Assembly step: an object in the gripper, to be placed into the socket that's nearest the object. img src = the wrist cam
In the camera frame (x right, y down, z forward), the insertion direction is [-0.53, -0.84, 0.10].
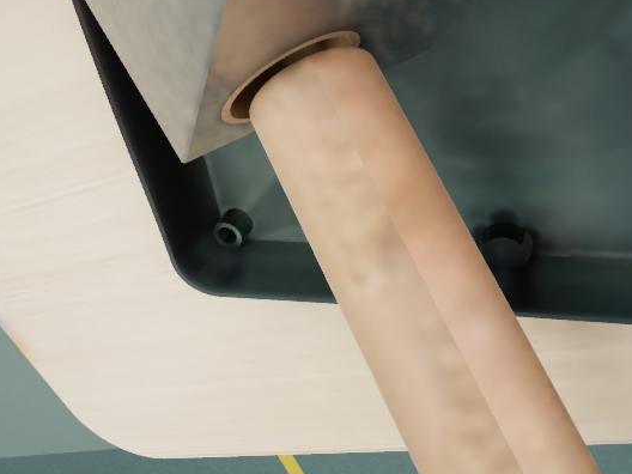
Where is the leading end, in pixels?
(311, 86)
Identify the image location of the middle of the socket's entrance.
(292, 79)
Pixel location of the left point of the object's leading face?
(250, 118)
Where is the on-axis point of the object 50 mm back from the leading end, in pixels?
(423, 305)
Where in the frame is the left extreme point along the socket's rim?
(232, 116)
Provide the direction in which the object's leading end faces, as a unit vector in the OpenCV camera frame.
[-0.45, -0.86, 0.25]
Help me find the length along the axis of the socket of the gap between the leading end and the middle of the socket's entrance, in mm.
3.3 mm
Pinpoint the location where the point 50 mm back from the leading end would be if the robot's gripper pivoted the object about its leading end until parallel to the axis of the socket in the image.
(441, 293)
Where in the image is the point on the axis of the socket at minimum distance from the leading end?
(300, 92)
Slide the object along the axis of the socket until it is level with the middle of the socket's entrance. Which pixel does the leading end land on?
(303, 73)
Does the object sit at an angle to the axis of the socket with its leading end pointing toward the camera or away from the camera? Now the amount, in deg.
away, 9.0 degrees
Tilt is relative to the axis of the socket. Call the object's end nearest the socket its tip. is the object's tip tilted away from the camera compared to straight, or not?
yes
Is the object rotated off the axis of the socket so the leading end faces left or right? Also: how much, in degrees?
right, 4.7 degrees
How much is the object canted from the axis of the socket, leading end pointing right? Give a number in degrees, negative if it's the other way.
4.7
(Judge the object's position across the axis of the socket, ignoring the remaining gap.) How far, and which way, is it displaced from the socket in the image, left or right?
2.5 mm right
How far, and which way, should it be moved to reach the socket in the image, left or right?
2.5 mm left
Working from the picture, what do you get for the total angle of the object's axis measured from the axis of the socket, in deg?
10.2 degrees
